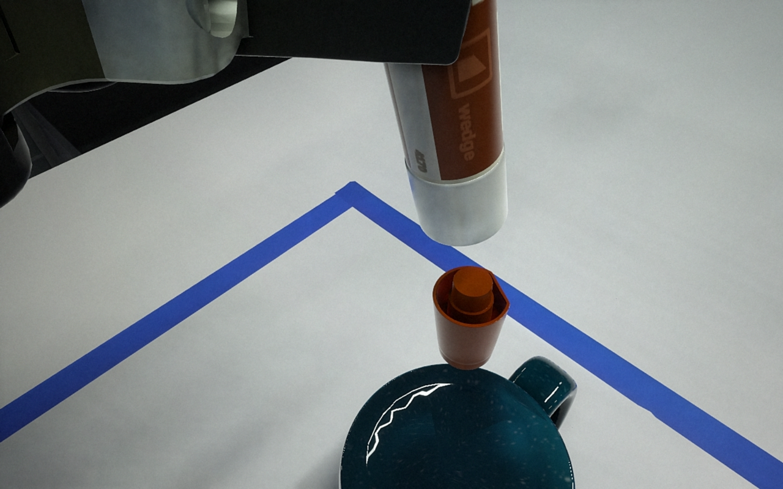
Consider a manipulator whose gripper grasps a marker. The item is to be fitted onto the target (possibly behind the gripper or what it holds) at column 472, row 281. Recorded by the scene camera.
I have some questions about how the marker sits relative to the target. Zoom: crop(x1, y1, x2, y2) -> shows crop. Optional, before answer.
crop(270, 10, 590, 330)
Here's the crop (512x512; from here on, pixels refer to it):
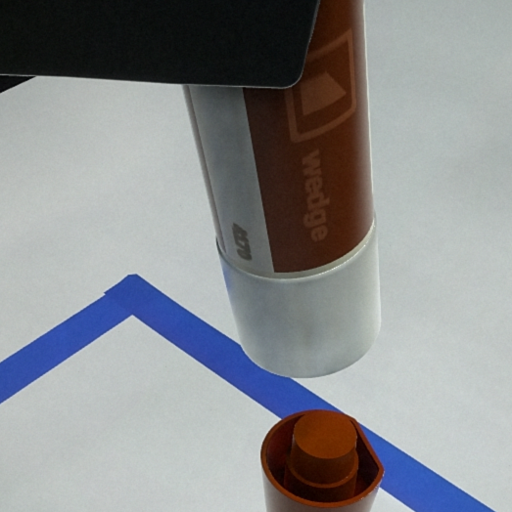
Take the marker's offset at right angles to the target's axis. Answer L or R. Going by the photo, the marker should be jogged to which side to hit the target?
R
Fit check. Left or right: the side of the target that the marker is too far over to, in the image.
Left
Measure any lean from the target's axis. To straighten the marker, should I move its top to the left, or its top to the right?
Top to the right
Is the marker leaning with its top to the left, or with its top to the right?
Top to the left
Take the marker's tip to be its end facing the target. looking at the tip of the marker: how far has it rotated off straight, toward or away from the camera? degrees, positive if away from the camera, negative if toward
+5°
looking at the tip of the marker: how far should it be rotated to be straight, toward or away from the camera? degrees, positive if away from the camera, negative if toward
-5°
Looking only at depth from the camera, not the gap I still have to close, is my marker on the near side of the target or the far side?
It's on the near side.
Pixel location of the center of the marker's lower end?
(308, 324)
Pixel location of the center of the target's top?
(324, 433)
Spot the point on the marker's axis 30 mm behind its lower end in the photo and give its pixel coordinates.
(279, 119)
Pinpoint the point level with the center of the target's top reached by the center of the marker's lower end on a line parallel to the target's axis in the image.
(298, 440)
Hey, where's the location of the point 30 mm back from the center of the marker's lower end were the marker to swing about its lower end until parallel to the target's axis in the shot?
(326, 104)
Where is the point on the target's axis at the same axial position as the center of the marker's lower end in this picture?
(338, 318)
